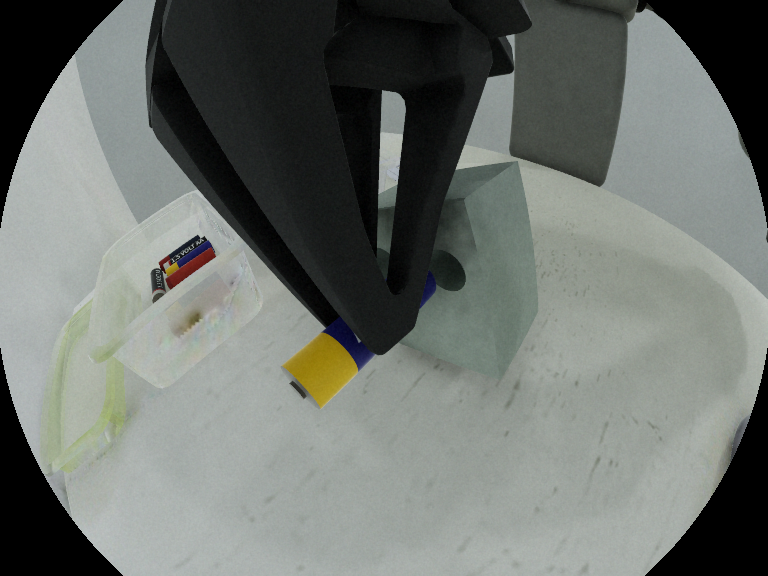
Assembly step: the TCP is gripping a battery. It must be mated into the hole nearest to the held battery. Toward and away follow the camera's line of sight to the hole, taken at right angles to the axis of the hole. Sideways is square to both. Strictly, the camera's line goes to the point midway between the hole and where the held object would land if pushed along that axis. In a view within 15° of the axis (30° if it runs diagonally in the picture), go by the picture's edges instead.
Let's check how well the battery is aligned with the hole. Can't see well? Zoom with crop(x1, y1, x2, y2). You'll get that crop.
crop(300, 160, 540, 400)
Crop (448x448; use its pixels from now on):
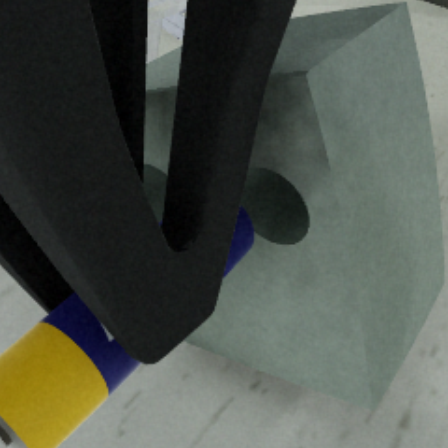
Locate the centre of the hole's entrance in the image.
(269, 207)
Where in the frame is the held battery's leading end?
(220, 222)
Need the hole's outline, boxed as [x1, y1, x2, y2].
[232, 166, 309, 245]
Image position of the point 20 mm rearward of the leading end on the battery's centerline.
(145, 292)
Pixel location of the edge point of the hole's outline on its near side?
(293, 185)
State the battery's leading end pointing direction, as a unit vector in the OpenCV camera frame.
[0.62, -0.53, 0.57]
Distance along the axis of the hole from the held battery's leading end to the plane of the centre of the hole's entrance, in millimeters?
3 mm
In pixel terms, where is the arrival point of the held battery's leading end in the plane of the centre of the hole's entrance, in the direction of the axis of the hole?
(232, 211)
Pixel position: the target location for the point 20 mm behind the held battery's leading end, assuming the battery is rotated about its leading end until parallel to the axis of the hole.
(140, 295)
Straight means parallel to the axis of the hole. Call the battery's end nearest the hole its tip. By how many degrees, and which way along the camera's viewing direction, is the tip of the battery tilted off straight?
6° away from the camera
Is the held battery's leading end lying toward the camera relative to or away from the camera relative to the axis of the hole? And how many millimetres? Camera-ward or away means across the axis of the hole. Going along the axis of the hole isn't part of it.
Away, 8 mm
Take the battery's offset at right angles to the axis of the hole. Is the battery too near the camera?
No
